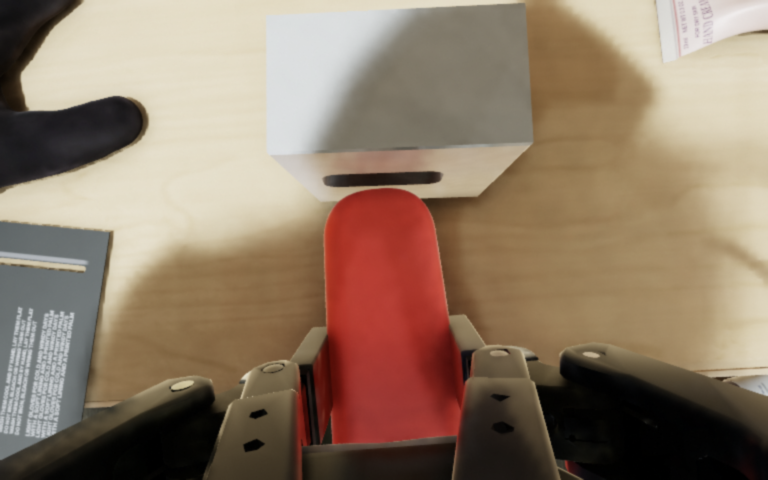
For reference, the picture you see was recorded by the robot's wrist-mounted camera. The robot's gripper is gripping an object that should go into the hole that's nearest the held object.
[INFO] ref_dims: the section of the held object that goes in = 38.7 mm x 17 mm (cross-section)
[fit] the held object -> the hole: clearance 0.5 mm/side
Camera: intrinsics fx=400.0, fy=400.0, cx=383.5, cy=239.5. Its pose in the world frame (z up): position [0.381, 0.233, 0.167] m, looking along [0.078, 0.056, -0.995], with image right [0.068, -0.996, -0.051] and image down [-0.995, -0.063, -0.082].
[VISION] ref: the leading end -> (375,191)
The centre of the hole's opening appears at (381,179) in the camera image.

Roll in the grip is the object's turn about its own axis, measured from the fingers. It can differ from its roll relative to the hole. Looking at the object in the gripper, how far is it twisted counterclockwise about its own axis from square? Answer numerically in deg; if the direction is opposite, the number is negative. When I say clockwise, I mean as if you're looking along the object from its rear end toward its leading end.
1

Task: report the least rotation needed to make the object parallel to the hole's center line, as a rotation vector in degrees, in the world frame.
[0, 0, -4]

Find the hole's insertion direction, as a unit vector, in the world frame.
[1.00, 0.09, 0.00]

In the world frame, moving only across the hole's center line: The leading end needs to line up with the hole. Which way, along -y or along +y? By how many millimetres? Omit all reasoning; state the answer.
2.4 mm -y

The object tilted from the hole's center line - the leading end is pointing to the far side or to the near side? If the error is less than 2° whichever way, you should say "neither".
neither

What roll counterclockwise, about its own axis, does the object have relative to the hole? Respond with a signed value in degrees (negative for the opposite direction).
1

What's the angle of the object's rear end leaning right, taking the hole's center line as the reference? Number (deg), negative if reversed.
4

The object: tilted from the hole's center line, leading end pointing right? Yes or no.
No

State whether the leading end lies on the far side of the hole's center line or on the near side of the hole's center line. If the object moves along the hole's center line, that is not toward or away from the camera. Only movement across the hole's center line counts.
Far side

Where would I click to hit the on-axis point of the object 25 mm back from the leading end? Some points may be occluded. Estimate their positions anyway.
(382,265)

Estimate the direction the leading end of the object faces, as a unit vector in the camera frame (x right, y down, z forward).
[-0.10, -0.99, 0.08]

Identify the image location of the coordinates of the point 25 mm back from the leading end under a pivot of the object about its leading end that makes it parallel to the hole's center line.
(377,266)

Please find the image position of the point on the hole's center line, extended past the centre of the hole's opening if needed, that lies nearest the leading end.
(382,190)

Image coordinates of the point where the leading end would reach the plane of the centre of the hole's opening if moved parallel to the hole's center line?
(375,181)
